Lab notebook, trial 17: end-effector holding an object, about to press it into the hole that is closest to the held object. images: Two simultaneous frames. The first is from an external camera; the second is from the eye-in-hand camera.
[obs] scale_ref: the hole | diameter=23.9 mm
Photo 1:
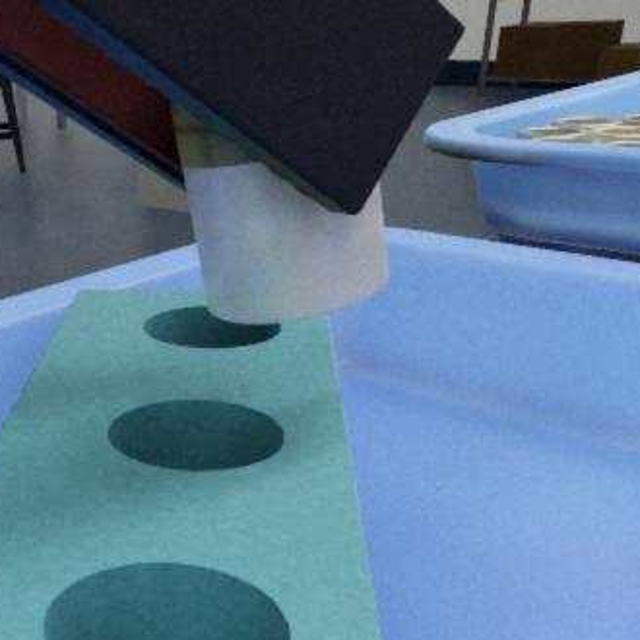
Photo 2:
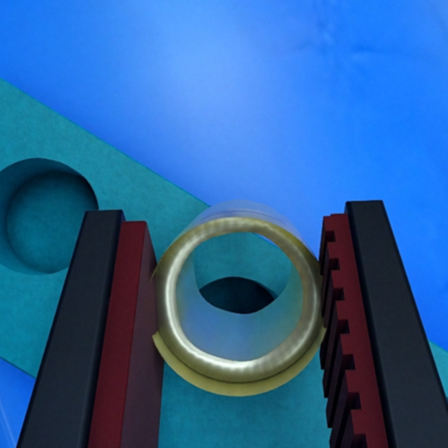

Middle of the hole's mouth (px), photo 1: (195, 432)
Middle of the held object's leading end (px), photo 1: (297, 292)
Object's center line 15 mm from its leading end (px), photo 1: (280, 181)
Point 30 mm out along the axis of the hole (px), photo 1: (201, 213)
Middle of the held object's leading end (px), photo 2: (241, 264)
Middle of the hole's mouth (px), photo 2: (235, 335)
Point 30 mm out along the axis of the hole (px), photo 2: (246, 358)
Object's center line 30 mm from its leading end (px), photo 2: (238, 307)
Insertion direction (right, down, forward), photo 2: [-0.10, 0.09, 0.99]
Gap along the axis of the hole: 18 mm
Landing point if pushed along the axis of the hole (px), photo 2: (235, 264)
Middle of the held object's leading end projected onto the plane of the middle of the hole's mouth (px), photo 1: (288, 415)
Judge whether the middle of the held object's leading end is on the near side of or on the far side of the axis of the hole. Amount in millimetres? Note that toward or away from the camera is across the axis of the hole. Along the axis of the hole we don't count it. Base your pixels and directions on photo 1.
Far side, 7 mm
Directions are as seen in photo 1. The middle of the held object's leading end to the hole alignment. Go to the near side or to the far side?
Near side
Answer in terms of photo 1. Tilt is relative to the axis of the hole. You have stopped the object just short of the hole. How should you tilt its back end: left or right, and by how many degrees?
Right, 11.4°
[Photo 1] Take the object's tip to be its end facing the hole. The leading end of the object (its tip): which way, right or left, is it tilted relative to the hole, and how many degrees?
Right, 11.4°
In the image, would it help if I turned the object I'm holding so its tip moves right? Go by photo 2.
No
